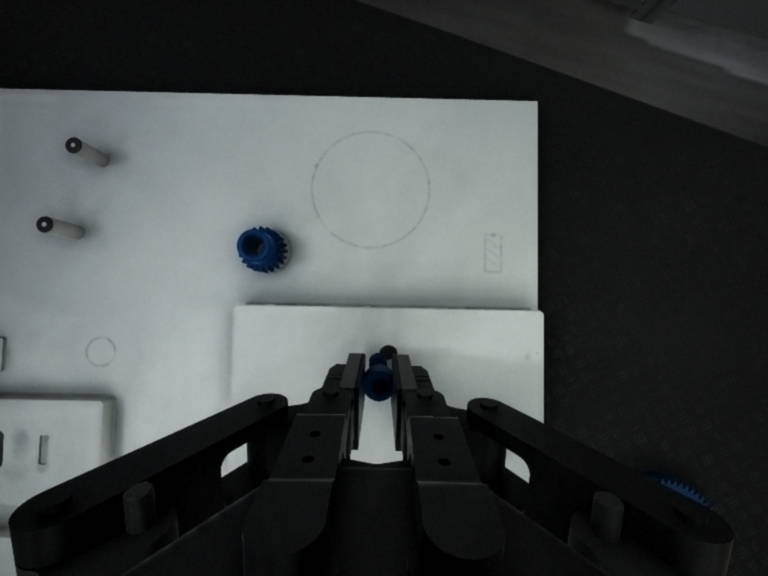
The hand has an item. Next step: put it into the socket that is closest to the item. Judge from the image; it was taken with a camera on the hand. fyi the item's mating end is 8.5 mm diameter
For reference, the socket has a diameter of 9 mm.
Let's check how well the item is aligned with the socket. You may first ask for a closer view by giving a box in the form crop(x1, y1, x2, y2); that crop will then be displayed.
crop(340, 300, 440, 400)
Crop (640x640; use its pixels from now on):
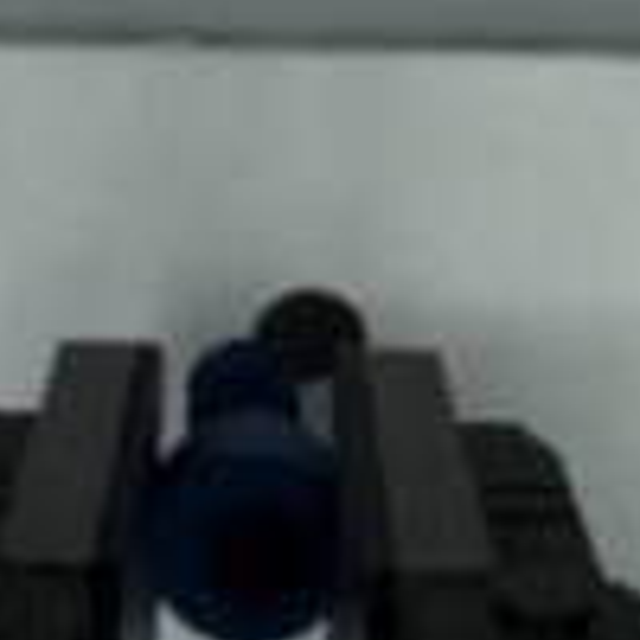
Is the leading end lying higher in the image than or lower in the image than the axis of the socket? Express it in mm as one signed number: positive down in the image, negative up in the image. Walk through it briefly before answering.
Leading end at [242, 390], socket at [310, 350]
Gap along the axis ≈ 2.3 mm
Pushed straight in, it lands at [242, 386]
Its miss has a component of 35.4 px down in the image
Scale that way ≈ 13.45 px/mm
Offset = 35.4 / 13.45 = 2.6 mm
Final answer: 2.6
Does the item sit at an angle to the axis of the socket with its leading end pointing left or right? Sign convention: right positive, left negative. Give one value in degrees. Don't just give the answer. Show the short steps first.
Leading end at [242, 390]
20 mm back along its center line: [248, 496]
If it were straight, that would be at [238, 436]
The difference has a component of 9.4 px right
At about 15.28 px/mm, that's 9.4 / 15.28 = 0.6 mm
Its rear end leans asin(0.6 / 20) = 2° that way, so its leading end points left
Final answer: -2
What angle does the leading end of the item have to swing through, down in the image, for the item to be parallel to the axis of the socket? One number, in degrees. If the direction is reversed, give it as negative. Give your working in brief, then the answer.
Leading end at [242, 390]
20 mm back along its center line: [248, 496]
If it were straight, that would be at [238, 436]
The difference has a component of 60.5 px down in the image
At about 15.43 px/mm, that's 60.5 / 15.43 = 3.9 mm
Its rear end leans asin(3.9 / 20) = 11° that way, so its leading end points up in the image
Final answer: 11
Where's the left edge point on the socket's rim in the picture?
[249, 350]
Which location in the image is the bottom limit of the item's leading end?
[241, 444]
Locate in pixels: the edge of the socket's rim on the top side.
[310, 289]
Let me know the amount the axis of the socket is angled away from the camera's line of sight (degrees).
8°
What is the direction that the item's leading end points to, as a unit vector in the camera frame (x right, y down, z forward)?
[-0.04, -0.15, 0.99]
